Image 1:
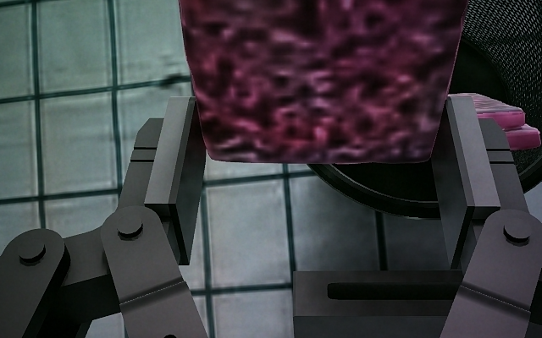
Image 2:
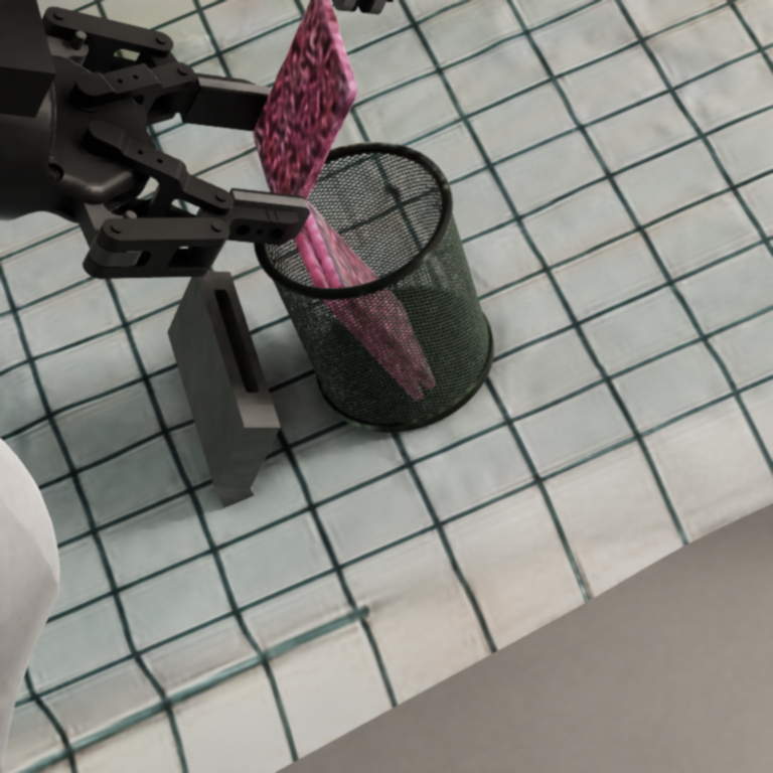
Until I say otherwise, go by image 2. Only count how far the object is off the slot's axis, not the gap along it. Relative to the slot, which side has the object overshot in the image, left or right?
Left
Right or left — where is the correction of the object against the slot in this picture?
Right
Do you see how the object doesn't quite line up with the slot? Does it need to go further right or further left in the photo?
It needs to go further right.
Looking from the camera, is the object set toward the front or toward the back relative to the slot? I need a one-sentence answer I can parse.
It is set toward the back.
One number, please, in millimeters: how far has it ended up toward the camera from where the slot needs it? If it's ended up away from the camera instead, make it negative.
-30 mm
